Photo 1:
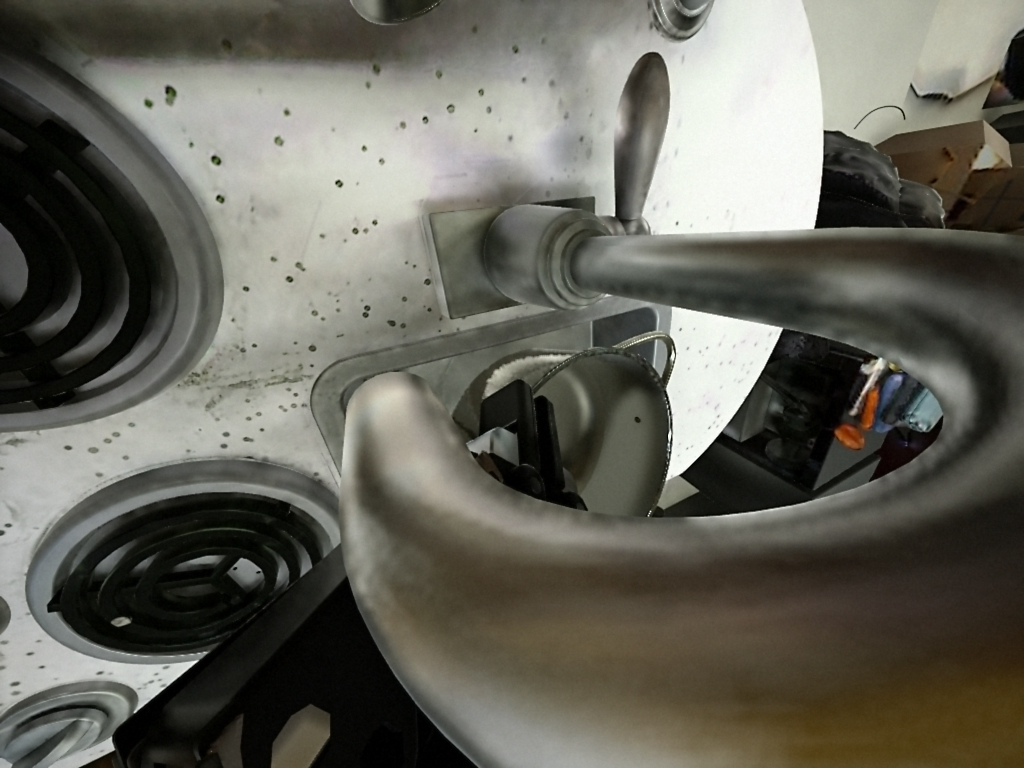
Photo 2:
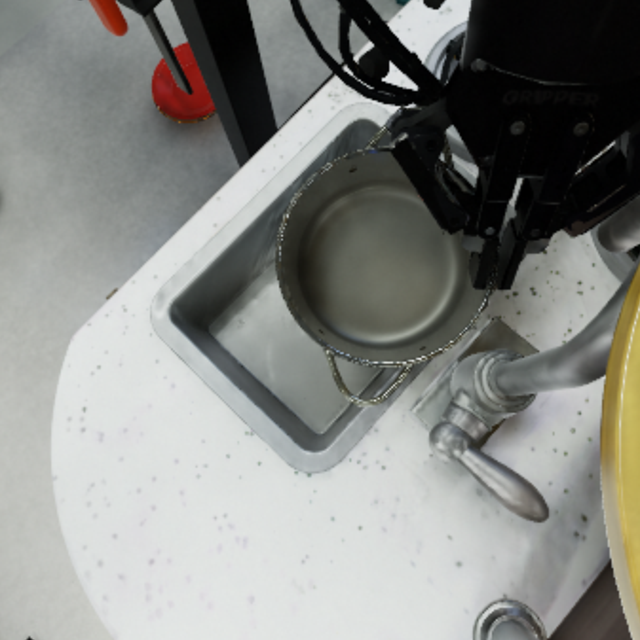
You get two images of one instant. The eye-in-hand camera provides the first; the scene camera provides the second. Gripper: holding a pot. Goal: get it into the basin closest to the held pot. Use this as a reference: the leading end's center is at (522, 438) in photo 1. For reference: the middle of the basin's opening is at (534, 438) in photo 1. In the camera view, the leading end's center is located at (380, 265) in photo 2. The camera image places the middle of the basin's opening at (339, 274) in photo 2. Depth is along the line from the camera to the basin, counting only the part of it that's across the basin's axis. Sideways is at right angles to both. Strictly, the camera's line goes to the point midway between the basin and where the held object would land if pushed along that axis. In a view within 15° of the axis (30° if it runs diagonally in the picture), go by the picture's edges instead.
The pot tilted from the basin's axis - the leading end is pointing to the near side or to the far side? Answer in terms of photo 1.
far side
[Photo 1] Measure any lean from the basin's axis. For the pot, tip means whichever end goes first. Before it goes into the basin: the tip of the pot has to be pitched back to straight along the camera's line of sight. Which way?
Toward the lens
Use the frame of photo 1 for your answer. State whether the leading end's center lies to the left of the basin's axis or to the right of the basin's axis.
left
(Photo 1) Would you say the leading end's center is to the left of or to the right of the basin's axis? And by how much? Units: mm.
left, 6 mm
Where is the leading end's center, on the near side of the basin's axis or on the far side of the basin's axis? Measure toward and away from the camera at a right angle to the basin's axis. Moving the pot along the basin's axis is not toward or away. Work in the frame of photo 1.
near side
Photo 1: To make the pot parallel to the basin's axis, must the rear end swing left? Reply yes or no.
yes
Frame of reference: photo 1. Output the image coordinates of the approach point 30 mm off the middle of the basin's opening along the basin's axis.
(554, 461)
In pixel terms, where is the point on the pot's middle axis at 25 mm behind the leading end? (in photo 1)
(547, 453)
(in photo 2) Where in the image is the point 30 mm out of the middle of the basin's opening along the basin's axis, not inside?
(339, 261)
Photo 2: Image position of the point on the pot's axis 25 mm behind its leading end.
(382, 262)
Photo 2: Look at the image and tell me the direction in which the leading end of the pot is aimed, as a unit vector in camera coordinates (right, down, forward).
[0.08, -0.03, 1.00]
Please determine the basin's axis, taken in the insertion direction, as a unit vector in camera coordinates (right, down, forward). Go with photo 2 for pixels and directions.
[0.06, 0.21, 0.98]
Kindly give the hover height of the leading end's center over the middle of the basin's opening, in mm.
24 mm
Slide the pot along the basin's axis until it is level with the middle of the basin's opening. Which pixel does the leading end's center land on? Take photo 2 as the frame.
(378, 275)
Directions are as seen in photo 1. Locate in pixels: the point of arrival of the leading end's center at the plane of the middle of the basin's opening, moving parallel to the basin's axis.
(508, 421)
